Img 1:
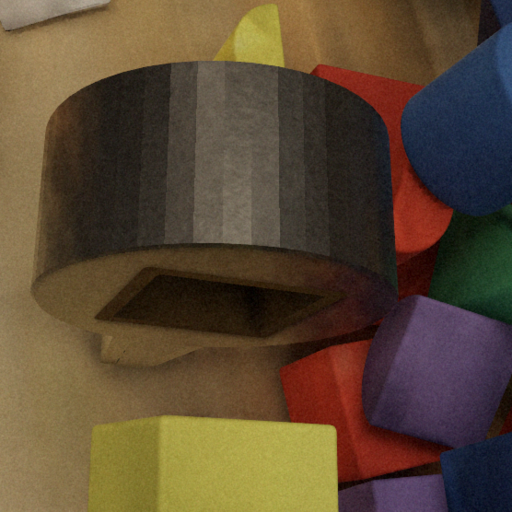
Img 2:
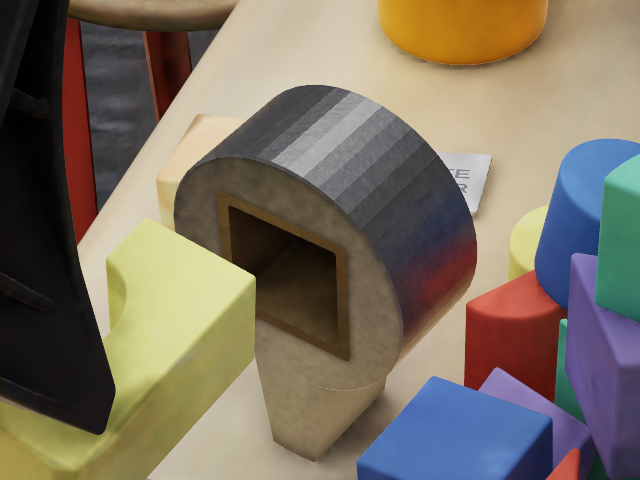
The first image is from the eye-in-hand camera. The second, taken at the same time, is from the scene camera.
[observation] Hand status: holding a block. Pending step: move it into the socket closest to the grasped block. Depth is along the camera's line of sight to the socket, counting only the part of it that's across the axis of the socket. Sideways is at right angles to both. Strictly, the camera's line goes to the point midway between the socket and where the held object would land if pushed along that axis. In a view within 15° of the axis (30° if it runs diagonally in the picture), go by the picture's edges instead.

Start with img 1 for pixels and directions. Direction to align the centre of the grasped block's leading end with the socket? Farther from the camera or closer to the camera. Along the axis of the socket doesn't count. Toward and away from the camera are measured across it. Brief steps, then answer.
Img 1: leading end at (209, 424), socket at (213, 307)
Img 2: leading end at (202, 287), socket at (283, 276)
Let g be the gap along the axis, d the offset away from img 1's camera, and s the offset to the right in img 1
s ≈ -0.4 mm
In img 1 it looks 22.9 mm out along the axis: 0.96 g + 0.27 d = 22.9
In img 2 it looks -12.9 mm across the axis (down is positive): 0.82 d + 0.57 s = -12.9
Solving: g = 28.2 mm, d = -15.5 mm
Final answer: Farther
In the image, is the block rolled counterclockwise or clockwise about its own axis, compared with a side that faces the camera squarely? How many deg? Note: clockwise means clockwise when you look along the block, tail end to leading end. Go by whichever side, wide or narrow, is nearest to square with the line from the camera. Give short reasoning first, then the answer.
Across its leading end, its midline runs from (122, 419) to (287, 428)
Square to the camera, that would run from (116, 422) to (302, 425)
So it's rolled about 28° clockwise
Final answer: 28° clockwise
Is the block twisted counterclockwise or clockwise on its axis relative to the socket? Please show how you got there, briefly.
Across its leading end, its midline runs from (122, 419) to (287, 428)
Matched to the socket, that would run from (118, 420) to (293, 428)
So it's rolled about 7° clockwise
Final answer: Clockwise
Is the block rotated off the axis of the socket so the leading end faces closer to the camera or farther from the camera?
Closer
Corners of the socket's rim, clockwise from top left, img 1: (112, 317), (158, 274), (326, 296), (257, 333)
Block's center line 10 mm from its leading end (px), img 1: (208, 477)
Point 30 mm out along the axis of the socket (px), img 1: (211, 443)
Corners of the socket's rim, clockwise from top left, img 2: (227, 204), (335, 253), (338, 348), (234, 298)
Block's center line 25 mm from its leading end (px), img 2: (145, 346)
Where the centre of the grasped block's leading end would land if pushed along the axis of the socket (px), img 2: (264, 230)
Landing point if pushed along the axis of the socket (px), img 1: (211, 286)
